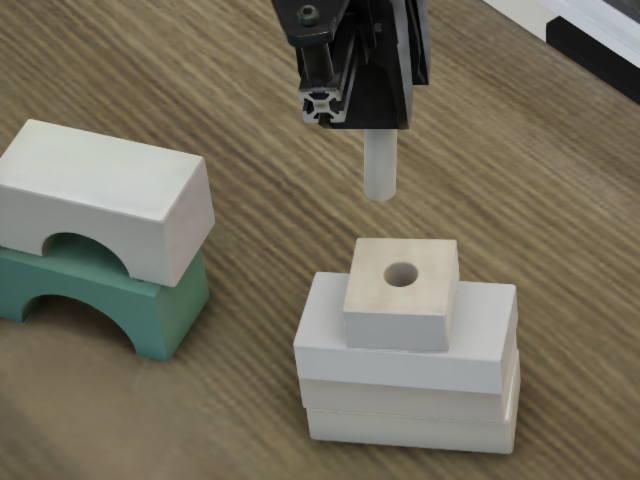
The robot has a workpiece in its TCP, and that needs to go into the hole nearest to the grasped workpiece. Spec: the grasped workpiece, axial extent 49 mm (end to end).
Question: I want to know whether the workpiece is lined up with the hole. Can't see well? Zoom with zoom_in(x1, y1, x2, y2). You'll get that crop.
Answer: zoom_in(280, 90, 530, 340)
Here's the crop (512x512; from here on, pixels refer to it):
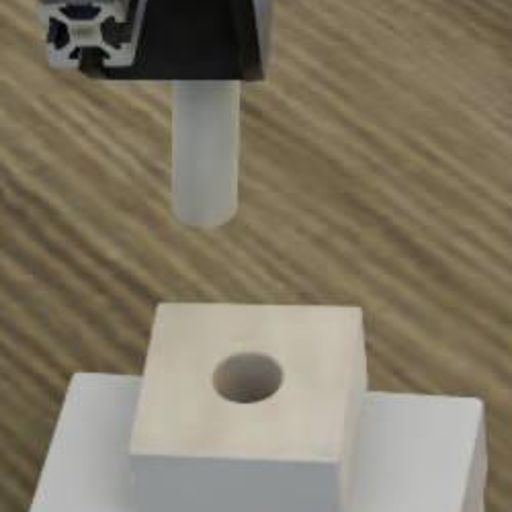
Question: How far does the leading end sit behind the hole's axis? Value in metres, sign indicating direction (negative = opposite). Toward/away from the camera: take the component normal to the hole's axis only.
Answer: -0.0021
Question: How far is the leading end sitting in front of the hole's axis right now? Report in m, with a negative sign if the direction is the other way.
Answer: +0.0021
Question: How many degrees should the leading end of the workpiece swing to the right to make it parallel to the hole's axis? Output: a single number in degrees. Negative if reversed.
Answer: +5.0
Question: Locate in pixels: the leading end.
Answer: [204, 205]
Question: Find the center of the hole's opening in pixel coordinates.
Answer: [247, 376]
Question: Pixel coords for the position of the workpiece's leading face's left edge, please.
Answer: [171, 206]
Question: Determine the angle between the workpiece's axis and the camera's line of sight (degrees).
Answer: 45.7
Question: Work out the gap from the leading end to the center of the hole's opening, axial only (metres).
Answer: 0.0349
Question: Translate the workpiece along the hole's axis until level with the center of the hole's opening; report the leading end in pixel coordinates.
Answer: [223, 389]
